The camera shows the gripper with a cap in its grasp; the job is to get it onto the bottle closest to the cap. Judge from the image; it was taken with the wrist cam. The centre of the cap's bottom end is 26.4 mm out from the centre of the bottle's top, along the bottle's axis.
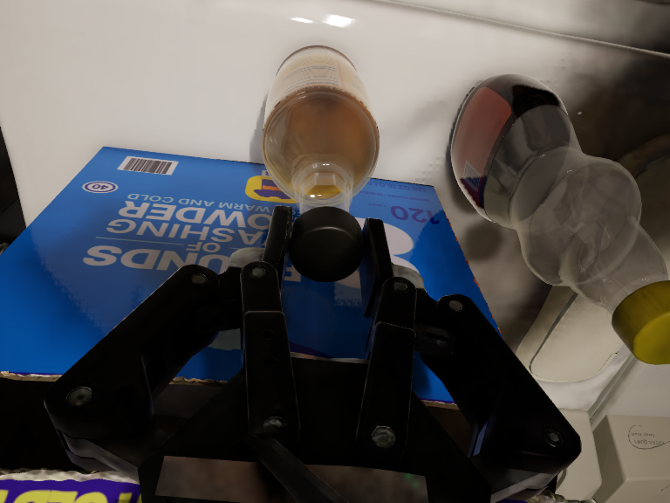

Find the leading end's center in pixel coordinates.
[326, 236]

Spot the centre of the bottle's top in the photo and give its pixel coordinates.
[324, 205]

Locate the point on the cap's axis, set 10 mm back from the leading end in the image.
[326, 251]

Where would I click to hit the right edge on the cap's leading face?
[362, 235]

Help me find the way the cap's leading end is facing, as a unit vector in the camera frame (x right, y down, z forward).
[-0.03, -0.61, 0.79]

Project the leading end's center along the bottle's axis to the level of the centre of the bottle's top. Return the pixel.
[324, 205]

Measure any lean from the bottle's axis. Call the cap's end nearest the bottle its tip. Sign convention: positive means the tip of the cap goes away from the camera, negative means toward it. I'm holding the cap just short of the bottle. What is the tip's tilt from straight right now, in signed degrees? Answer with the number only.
-3

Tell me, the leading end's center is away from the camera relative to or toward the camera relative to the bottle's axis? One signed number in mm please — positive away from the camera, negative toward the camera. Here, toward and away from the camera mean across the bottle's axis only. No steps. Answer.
0.1
